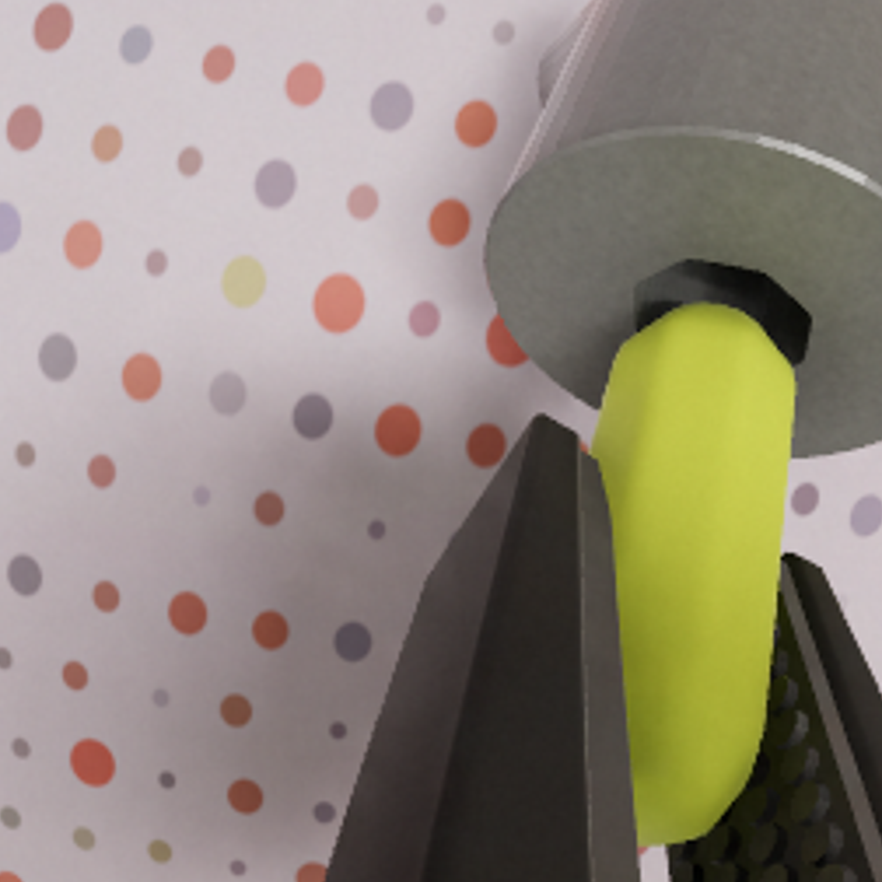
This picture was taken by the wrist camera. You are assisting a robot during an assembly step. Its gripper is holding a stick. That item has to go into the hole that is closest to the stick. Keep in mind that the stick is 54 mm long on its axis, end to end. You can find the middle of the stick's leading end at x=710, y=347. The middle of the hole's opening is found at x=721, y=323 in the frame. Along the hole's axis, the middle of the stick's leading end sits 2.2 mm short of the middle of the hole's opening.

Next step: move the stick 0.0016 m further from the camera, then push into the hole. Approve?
No. That move goes the wrong way. Swing the stick's rear end 2° to the left and 13° further from the camera, pivoting on its leading end. Move the stick 0.0016 m nearer to the camera. Then guide it straight in.
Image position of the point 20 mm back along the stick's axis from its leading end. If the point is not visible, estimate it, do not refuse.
x=685, y=485
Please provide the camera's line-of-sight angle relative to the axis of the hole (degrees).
52
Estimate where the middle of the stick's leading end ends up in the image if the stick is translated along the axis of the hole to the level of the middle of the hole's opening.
x=714, y=331
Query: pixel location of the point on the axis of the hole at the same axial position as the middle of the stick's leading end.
x=717, y=339
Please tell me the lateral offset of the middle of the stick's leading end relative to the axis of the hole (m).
0.0016
